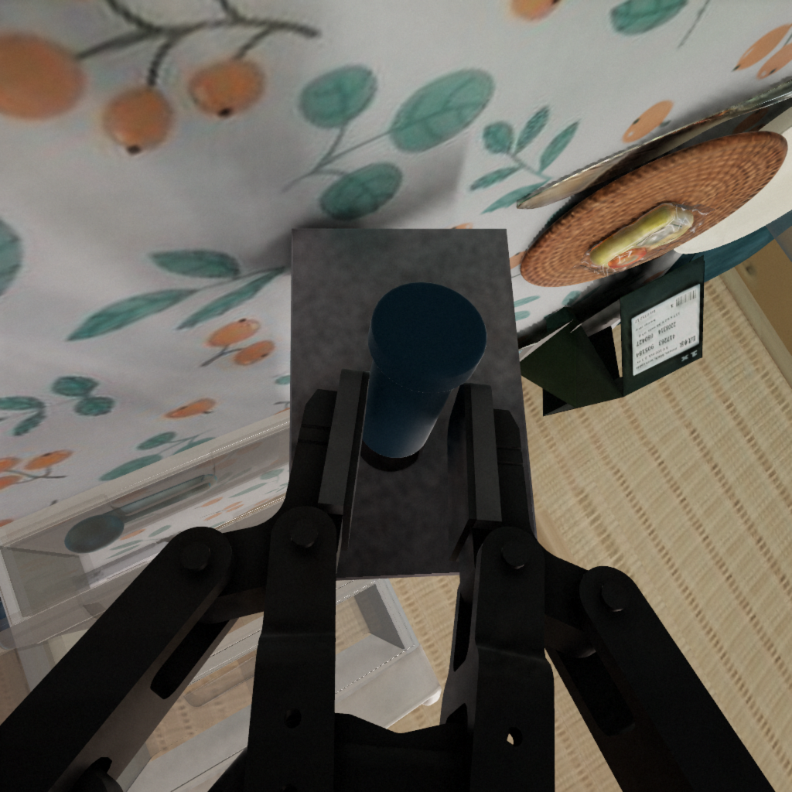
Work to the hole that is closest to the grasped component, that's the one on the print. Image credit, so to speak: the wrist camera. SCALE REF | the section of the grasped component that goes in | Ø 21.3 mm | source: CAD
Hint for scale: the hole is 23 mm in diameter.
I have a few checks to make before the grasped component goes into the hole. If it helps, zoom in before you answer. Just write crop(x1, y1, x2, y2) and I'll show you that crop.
crop(250, 300, 490, 540)
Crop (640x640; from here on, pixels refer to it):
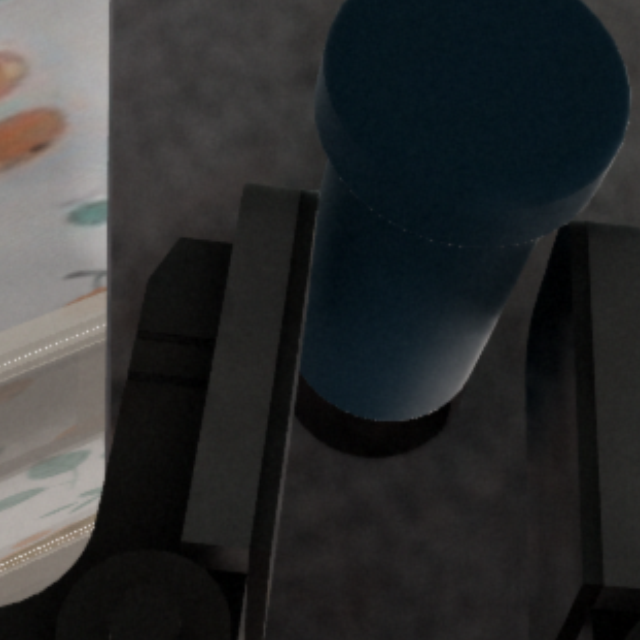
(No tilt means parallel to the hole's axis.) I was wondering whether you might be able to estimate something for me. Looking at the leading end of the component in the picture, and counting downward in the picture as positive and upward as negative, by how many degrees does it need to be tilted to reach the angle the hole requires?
-16°
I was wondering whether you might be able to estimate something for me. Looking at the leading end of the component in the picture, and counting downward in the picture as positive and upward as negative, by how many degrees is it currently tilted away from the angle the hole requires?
+16°
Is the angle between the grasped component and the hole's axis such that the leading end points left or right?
Left
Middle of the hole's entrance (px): (373, 362)
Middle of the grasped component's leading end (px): (381, 334)
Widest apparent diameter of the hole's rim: 191 px
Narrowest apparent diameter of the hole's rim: 186 px
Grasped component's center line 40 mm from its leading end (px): (461, 122)
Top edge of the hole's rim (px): (374, 269)
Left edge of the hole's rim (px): (278, 361)
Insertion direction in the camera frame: [-0.06, 0.25, 0.97]
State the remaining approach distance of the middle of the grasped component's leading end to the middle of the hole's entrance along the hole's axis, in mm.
Hard to tell when looking along the axis: roughly 8 to 27 mm. A side view would help.
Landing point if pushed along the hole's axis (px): (374, 359)
